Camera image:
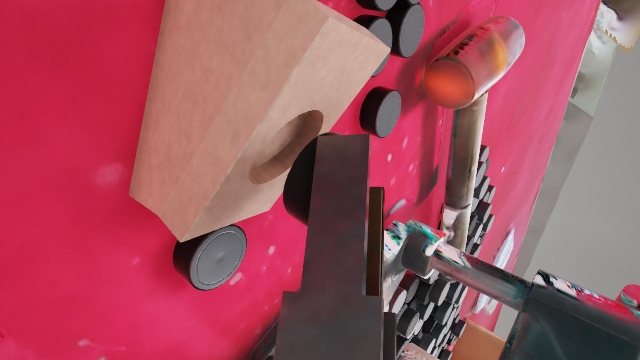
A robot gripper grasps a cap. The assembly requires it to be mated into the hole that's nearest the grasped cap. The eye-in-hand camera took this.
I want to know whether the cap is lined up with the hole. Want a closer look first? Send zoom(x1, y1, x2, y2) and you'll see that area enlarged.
zoom(200, 100, 370, 270)
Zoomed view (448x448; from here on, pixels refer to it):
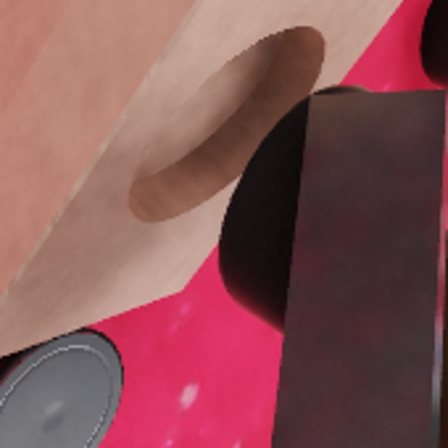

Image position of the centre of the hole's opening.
(230, 128)

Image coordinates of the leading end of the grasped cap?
(296, 194)

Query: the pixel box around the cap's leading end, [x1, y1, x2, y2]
[214, 80, 369, 302]

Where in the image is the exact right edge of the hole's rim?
(323, 36)

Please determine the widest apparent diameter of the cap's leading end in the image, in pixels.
248 px

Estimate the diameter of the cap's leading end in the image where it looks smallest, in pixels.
109 px

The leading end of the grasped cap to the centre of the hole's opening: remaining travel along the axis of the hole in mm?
13.8 mm

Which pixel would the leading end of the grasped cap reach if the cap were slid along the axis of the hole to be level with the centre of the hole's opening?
(230, 127)

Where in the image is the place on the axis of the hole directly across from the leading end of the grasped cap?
(296, 195)

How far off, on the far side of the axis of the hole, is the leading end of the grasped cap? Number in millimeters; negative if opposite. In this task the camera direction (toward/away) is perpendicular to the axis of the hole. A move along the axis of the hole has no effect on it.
-0.2

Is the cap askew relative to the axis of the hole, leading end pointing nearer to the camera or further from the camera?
Further

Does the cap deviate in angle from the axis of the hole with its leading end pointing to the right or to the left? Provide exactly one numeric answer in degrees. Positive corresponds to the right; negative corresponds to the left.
-14

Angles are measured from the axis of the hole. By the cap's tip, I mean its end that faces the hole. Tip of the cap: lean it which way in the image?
Right

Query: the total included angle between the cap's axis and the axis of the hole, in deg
18 deg
